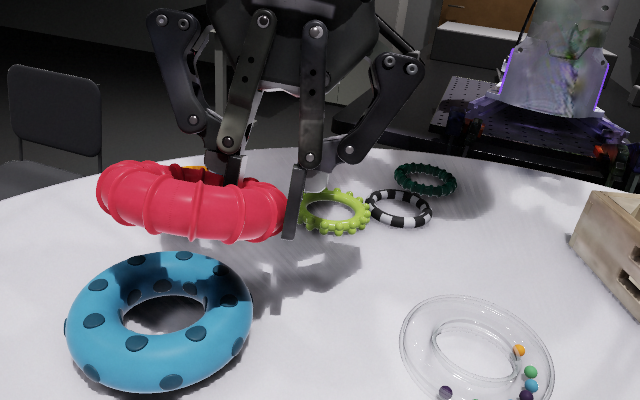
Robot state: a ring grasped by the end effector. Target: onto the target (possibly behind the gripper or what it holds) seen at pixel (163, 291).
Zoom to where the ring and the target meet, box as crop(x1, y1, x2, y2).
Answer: crop(0, 50, 340, 390)
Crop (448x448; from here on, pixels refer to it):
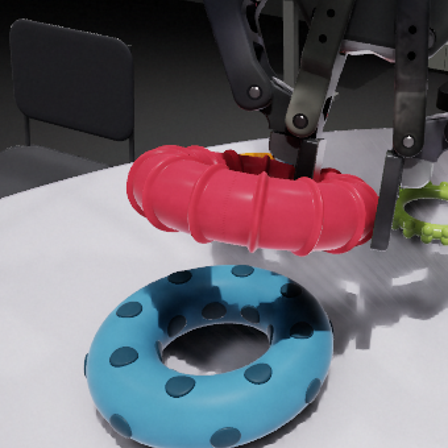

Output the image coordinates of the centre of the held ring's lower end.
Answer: (255, 231)

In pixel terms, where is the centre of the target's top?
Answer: (215, 318)

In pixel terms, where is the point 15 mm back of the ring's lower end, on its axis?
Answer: (261, 194)

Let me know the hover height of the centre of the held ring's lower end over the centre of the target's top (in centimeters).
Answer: 3.53

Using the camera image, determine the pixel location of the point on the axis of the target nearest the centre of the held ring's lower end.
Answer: (209, 247)

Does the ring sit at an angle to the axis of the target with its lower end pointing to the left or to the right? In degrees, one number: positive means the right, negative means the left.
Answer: -11

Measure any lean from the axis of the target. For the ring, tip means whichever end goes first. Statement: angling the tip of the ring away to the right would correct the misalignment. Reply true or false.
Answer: true

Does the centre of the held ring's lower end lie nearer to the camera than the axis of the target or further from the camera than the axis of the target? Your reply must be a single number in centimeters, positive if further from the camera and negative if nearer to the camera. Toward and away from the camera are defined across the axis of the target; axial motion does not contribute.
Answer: 0.94

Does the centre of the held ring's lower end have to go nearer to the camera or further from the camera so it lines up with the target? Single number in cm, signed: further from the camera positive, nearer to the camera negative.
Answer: -0.94

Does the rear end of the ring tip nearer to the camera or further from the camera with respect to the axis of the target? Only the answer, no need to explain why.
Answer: further

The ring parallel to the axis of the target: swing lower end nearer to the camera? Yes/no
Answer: no

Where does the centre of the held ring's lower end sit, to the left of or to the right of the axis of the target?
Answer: right

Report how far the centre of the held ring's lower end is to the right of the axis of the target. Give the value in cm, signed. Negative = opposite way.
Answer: 1.74
